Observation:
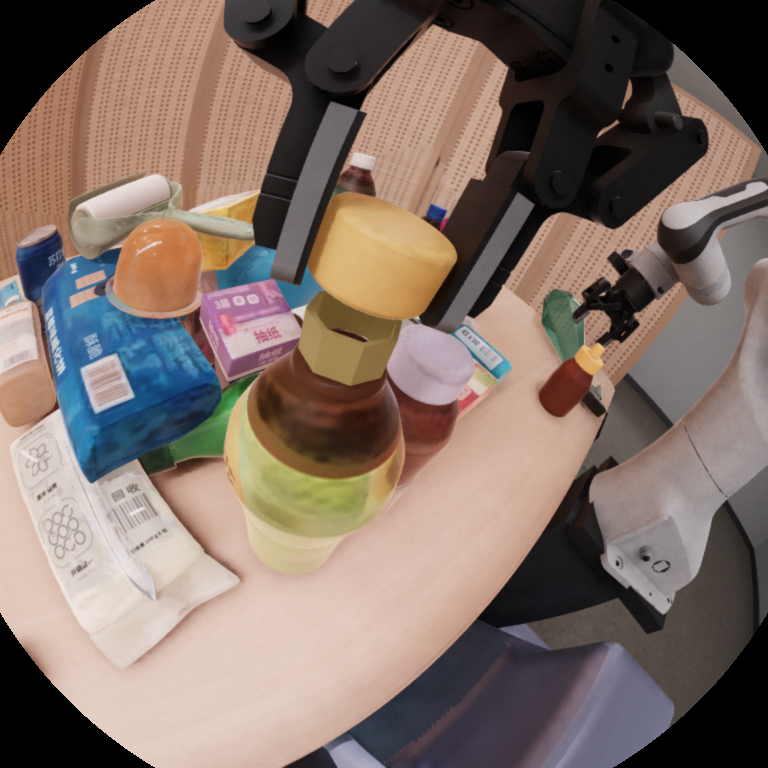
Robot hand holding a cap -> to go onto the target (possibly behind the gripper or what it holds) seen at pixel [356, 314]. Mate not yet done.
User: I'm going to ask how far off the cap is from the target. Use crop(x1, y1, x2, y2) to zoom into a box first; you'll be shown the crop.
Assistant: crop(280, 190, 490, 400)
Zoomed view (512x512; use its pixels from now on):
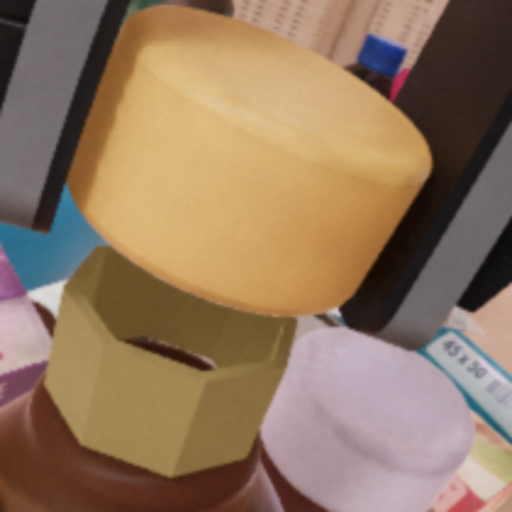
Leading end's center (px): [214, 217]
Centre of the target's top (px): [185, 302]
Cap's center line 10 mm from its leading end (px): [257, 132]
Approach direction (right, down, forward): [-0.32, 0.68, 0.66]
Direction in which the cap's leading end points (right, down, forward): [-0.42, 0.61, 0.67]
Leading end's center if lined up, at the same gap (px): [213, 219]
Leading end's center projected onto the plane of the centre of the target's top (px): [186, 300]
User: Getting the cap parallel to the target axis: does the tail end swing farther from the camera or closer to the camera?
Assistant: Farther
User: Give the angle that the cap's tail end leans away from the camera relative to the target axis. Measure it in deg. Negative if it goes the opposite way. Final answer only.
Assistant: -2
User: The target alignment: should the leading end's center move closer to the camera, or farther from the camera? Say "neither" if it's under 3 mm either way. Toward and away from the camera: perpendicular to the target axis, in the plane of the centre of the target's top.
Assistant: neither
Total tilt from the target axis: 7°
